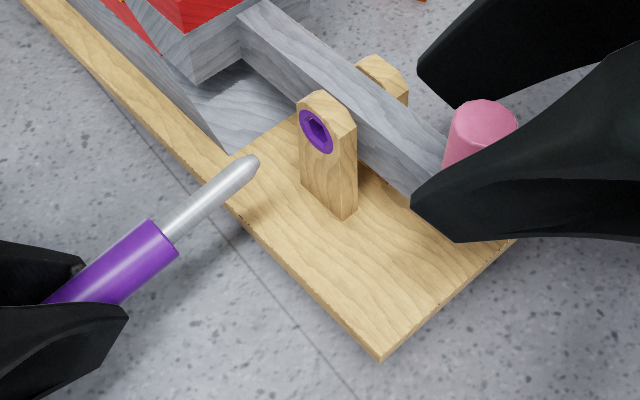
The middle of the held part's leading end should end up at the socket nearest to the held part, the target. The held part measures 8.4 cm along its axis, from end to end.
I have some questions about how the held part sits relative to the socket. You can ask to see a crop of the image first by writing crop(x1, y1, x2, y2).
crop(170, 50, 380, 260)
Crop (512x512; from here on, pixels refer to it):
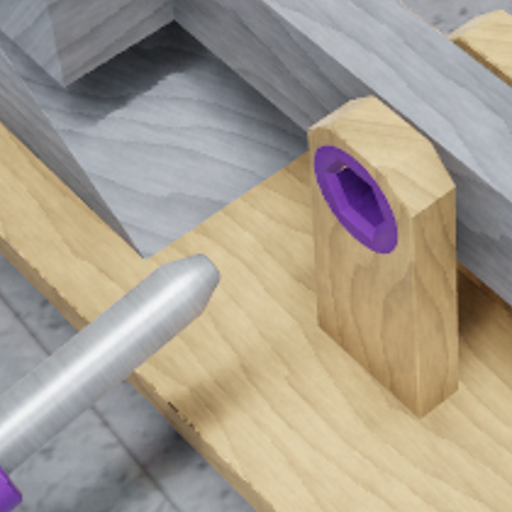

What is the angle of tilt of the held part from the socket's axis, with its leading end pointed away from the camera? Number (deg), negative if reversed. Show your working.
If it were straight, the held part would be seen about 71° from end-on
It's seen about 80° from end-on
Its rear end leans 80 - 71 = 9° away from the camera, so its leading end points towards the camera
=> -9

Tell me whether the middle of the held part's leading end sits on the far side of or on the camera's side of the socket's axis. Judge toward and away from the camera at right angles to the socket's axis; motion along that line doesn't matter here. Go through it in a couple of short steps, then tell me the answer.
Leading end at [211, 265], socket at [357, 199]
Gap along the axis ≈ 24.1 mm
Pushed straight in, it lands at [354, 166]
Its miss has a component of 16.9 px towards the camera
Scale that way ≈ 3.17 px/mm
Offset = 16.9 / 3.17 = 5.3 mm
=> Camera's side

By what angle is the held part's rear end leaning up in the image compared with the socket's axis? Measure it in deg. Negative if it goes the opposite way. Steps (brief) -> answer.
Leading end at [211, 265]
30 mm back along its center line: [25, 418]
If it were straight, that would be at [16, 399]
The difference has a component of 20.9 px down in the image
At about 8.31 px/mm, that's 20.9 / 8.31 = 2.5 mm
Its rear end leans asin(2.5 / 30) = 5° that way, so its leading end points up in the image
=> -5
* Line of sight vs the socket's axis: 65 degrees
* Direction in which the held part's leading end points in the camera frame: [0.74, -0.64, 0.21]
